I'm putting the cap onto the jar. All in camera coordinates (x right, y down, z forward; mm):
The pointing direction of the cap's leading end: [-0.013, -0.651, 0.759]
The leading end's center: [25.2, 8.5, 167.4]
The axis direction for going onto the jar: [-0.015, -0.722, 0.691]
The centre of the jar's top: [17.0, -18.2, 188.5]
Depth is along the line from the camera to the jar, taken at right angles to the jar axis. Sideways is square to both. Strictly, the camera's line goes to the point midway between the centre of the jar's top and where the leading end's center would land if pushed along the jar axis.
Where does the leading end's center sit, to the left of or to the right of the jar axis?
right

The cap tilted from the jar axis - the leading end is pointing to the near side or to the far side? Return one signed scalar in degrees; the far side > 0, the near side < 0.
6

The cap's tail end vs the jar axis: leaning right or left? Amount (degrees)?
right, 1°

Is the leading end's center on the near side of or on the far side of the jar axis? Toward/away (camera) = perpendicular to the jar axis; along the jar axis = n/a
far side
